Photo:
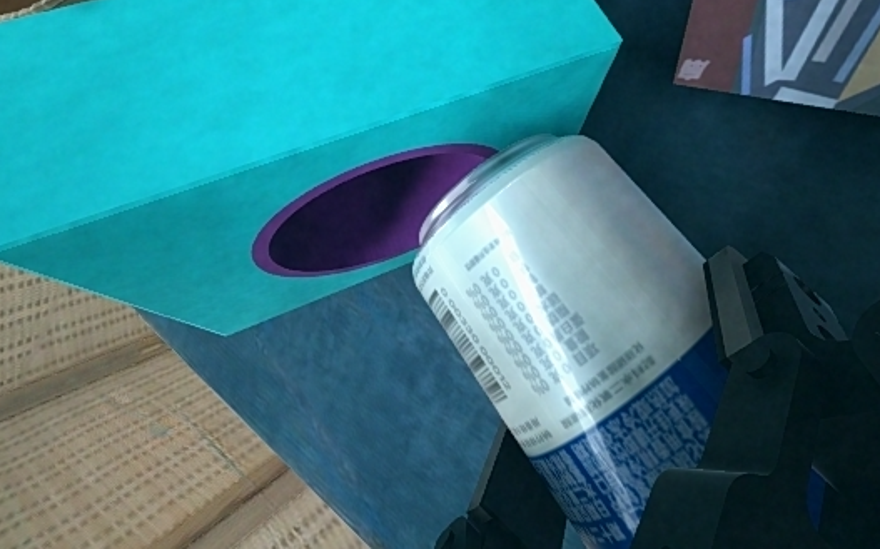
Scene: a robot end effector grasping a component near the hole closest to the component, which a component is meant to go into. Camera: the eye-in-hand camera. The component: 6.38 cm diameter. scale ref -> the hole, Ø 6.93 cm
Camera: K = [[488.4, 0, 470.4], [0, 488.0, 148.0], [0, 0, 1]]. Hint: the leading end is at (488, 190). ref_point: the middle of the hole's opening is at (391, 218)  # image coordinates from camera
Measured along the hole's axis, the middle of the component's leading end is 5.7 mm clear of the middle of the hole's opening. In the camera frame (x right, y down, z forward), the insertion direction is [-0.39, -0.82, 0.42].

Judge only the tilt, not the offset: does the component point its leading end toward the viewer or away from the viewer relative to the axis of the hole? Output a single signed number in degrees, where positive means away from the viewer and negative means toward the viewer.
-2
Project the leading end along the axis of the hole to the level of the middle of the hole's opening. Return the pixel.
(480, 173)
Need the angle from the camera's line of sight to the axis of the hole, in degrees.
69°
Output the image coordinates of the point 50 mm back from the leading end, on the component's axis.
(605, 339)
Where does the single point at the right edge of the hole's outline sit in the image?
(497, 173)
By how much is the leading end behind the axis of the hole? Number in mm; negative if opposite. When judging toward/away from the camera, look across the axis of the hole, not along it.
-5
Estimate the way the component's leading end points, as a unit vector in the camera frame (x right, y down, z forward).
[-0.58, -0.73, 0.35]
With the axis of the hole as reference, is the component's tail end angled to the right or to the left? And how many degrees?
Right, 12°
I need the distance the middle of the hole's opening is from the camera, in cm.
14.9 cm
